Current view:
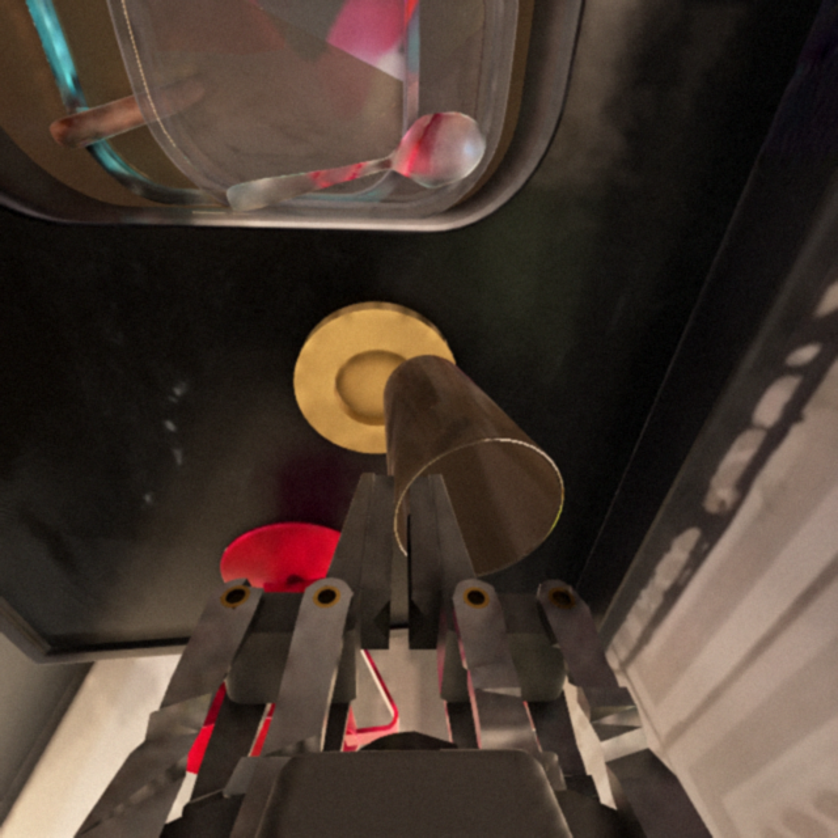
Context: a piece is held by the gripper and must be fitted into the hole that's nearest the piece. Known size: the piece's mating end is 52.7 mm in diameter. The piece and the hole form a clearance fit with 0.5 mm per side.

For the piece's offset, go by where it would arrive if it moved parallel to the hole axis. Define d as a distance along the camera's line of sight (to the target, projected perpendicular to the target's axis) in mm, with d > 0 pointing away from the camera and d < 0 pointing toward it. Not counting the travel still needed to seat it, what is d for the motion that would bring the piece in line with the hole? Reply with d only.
-3.5

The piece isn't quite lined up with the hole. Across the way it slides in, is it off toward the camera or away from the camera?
away

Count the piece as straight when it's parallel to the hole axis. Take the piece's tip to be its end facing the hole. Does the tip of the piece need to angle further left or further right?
Further right

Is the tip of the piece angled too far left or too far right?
Too far left

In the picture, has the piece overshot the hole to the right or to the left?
It has overshot to the right.

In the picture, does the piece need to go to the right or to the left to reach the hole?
It needs to go to the left.

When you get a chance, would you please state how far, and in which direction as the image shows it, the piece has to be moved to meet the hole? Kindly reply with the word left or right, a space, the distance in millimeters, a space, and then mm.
left 28.3 mm

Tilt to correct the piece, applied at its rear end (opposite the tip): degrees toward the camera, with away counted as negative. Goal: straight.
-6°

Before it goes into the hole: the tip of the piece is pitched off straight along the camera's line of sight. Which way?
Away from the lens

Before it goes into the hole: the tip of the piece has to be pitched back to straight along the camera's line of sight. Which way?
Toward the lens
